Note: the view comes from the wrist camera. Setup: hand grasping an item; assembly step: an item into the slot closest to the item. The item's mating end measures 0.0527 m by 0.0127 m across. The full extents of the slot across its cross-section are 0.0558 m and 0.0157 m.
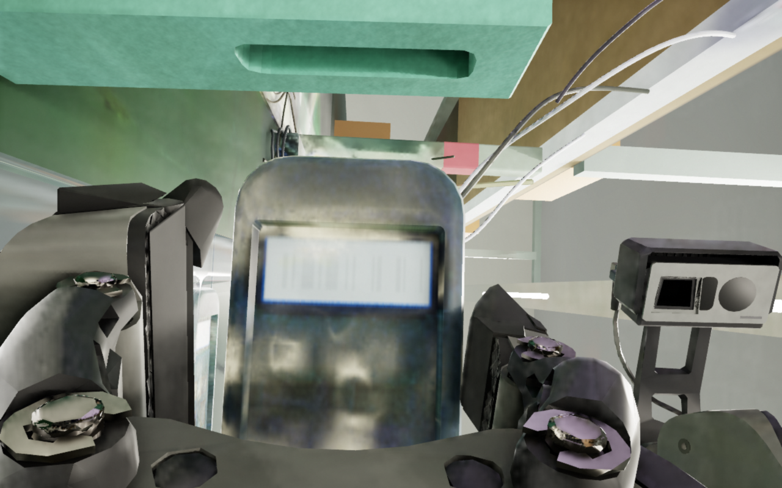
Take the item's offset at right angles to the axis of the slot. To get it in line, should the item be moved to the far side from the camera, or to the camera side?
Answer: To the camera side, 3.7 mm.
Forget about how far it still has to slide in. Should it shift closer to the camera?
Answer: Yes
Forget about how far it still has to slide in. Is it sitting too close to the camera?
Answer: No
